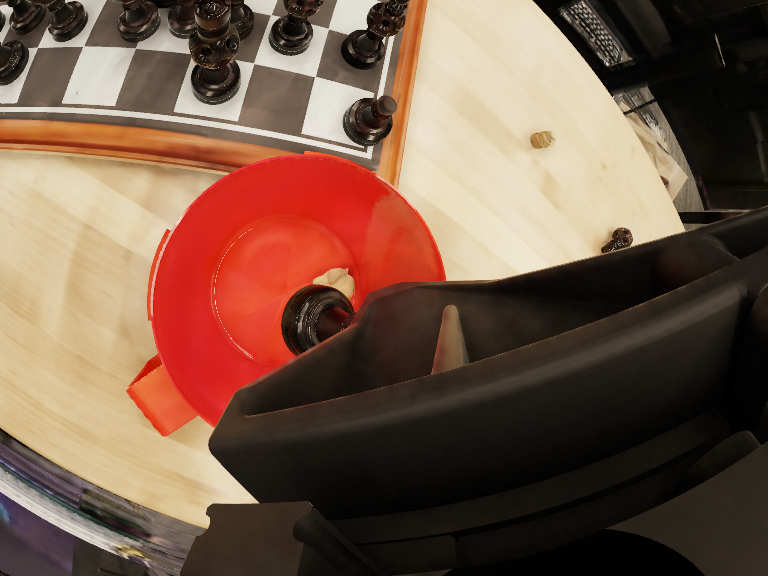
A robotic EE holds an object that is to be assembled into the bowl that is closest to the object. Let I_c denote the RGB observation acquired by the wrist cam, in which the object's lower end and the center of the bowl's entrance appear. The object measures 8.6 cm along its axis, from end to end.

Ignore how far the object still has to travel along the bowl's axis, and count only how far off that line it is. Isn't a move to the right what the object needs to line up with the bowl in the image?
Yes
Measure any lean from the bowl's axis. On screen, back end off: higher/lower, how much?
Higher, 3.0°
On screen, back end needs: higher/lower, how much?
Lower, 3.0°
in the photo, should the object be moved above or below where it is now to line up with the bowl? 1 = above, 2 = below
1
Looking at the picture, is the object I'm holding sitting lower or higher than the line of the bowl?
lower
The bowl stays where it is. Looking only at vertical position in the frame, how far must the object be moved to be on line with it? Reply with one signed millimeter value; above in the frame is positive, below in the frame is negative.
+1.2 mm
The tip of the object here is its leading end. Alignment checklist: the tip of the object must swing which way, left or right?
right
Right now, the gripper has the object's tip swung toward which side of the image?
Left
